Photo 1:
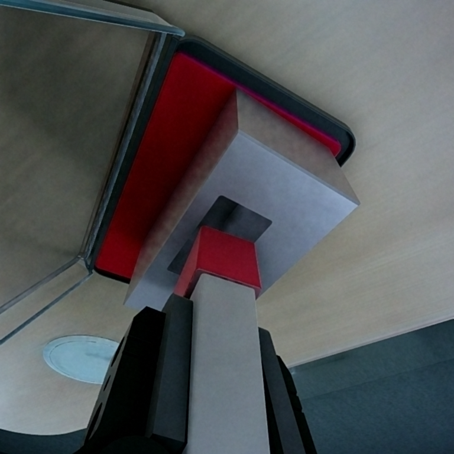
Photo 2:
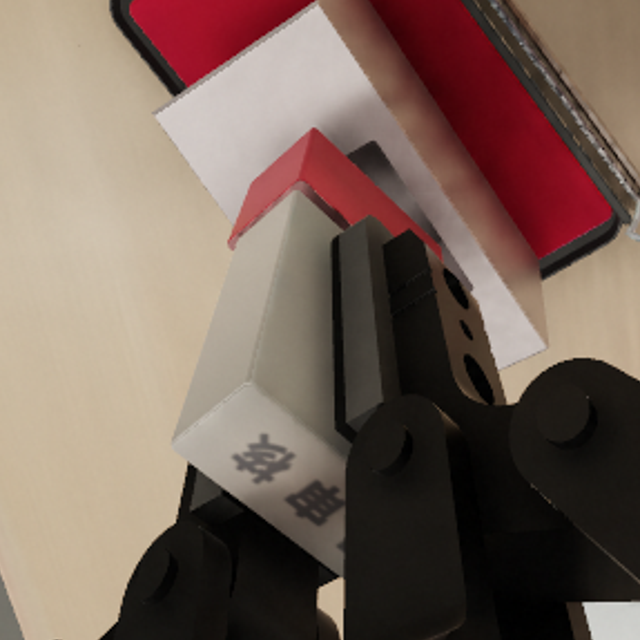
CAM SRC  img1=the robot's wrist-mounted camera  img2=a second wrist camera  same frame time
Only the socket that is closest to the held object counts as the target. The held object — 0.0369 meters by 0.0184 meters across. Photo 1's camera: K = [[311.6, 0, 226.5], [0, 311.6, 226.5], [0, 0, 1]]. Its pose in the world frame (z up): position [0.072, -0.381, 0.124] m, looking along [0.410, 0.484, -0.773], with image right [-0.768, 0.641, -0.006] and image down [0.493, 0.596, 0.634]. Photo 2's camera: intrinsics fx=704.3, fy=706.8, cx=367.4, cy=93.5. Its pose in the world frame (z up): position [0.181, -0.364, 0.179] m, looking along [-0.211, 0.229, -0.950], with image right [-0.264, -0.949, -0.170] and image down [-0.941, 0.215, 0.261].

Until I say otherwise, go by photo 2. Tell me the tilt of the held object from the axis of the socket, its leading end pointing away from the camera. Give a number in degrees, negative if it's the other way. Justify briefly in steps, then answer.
If it were straight, the held object would be seen about 28° from end-on
It's seen about 30° from end-on
Its back end leans 30 - 28 = 2° away from the camera, so its leading end points towards the camera
Final answer: -2
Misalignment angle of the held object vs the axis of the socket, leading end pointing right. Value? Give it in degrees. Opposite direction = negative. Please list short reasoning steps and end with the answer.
Leading end at (347, 216)
50 mm back along its center line: (326, 407)
If it were straight, that would be at (272, 378)
The difference has a component of 61.4 px right
At about 7.57 px/mm, that's 61.4 / 7.57 = 8.1 mm
Its back end leans asin(8.1 / 50) = 9° that way, so its leading end points left
Final answer: -9
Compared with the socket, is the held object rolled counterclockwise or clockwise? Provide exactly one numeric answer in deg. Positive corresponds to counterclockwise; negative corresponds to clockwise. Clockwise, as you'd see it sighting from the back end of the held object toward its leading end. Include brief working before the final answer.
Across its leading end, its midline runs from (280, 155) to (409, 275)
Matched to the socket, that would run from (292, 146) to (398, 282)
So it's rolled about 9° counterclockwise
Final answer: 9
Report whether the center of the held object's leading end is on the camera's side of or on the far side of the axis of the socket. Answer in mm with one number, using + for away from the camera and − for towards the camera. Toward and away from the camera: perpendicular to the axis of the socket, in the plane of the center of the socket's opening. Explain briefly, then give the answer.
Photo 2: leading end at (347, 216), socket at (386, 236)
Photo 1: leading end at (208, 276), socket at (216, 247)
Let g be the gap along the axis, d the offset away from photo 2's camera, and s the offset to the right in photo 2
s ≈ -8.8 mm
In photo 2 it looks -1.2 mm out along the axis: 0.47 g + 0.88 d + 0.06 s = -1.2
In photo 1 it looks 10.1 mm out along the axis: 0.68 g - 0.1 d - 0.72 s = 10.1
Solving: g = 5.0 mm, d = -3.4 mm
Final answer: -3.4
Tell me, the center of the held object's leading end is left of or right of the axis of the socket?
Left
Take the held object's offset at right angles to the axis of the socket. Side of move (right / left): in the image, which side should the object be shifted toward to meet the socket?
Right
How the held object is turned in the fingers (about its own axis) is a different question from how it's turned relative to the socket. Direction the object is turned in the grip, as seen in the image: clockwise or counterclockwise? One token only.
counterclockwise
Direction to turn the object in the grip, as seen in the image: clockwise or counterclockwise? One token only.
clockwise
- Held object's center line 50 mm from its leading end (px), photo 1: (198, 432)
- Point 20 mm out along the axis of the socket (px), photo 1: (213, 295)
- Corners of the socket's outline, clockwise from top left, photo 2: (297, 184), (374, 138), (475, 289), (397, 328)
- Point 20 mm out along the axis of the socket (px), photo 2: (370, 287)
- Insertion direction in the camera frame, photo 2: [0.17, -0.26, 0.95]
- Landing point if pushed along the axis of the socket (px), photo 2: (351, 206)
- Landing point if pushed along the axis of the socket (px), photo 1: (209, 266)
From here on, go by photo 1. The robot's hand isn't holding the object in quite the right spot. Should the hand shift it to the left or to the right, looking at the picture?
It should shift it to the right.
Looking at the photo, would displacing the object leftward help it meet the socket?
No
